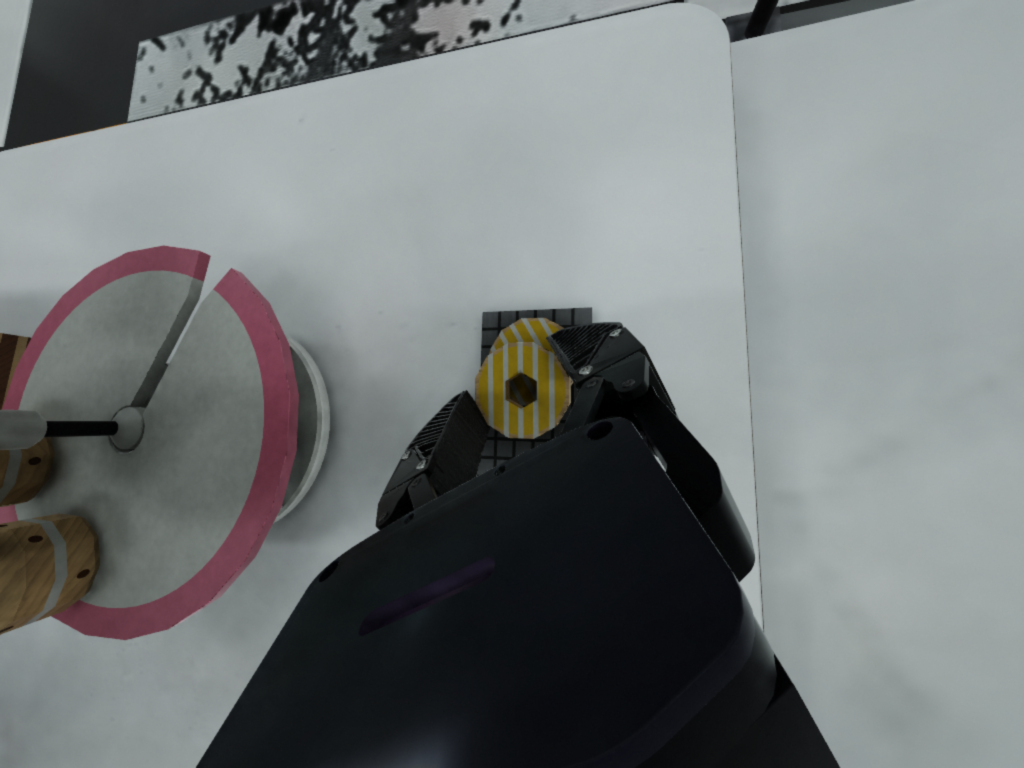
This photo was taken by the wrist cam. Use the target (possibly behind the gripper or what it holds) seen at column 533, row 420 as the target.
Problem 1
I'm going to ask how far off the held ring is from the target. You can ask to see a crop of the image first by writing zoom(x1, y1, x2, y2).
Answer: zoom(240, 80, 780, 620)
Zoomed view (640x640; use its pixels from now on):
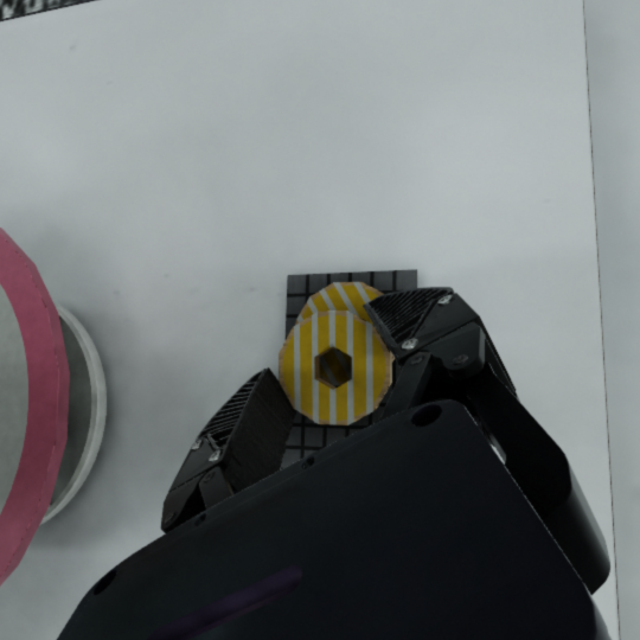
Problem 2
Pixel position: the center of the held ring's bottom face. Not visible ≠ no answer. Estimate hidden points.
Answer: (337, 367)
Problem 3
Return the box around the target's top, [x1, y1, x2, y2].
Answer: [277, 268, 418, 553]
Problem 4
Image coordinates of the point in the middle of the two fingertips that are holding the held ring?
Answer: (328, 354)
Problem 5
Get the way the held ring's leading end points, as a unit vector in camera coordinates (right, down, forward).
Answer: [0.24, -0.02, 0.97]
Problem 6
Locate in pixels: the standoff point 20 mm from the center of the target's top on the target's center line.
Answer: (341, 403)
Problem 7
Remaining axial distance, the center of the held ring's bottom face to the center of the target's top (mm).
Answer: Hard to tell when looking along the axis: roughly 0 to 21 mm. A side view would help.
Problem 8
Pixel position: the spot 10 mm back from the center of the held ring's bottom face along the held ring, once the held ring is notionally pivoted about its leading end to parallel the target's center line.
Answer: (333, 365)
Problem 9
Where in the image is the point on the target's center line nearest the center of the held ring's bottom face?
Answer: (343, 403)
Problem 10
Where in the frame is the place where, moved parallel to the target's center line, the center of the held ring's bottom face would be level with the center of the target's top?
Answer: (341, 369)
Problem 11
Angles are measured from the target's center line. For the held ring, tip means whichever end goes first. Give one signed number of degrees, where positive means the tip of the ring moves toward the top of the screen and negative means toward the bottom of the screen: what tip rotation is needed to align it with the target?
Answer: -8
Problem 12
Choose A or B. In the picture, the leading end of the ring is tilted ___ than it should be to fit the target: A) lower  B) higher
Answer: B
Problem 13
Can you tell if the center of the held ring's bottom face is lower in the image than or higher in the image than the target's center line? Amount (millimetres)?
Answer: higher, 18 mm
